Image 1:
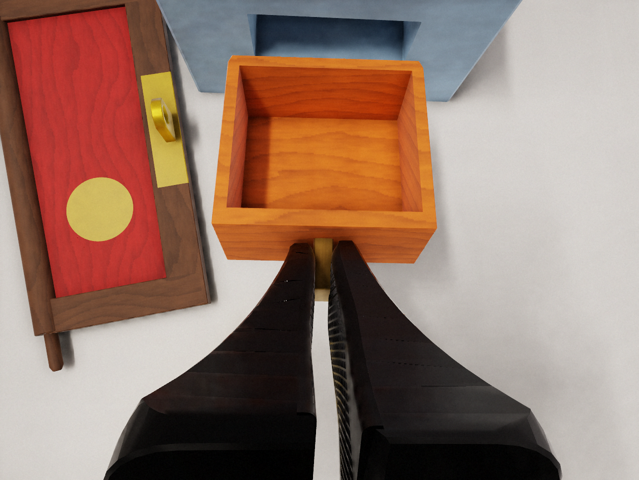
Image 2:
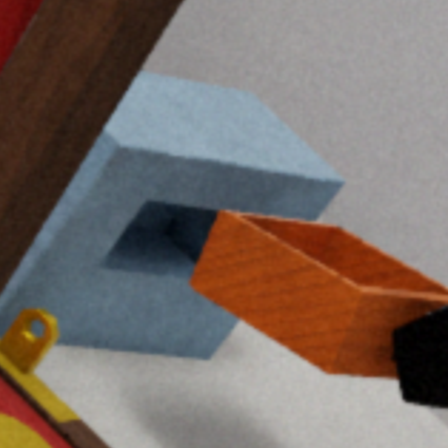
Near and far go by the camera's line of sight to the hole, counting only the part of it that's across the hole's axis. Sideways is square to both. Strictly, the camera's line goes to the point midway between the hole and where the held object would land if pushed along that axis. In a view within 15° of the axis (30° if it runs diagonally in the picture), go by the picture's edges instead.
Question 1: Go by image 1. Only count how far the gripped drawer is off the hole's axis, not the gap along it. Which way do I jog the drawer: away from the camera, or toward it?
away

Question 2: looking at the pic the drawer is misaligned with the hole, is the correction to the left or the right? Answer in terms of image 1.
to the right

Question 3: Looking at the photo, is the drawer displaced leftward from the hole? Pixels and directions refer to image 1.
Yes

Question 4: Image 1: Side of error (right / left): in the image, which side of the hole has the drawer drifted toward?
Left

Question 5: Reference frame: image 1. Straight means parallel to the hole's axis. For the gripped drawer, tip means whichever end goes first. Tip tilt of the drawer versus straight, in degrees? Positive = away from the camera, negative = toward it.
+14°

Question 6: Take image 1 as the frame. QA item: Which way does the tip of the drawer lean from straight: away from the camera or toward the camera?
The tip leans 14° away from the camera.
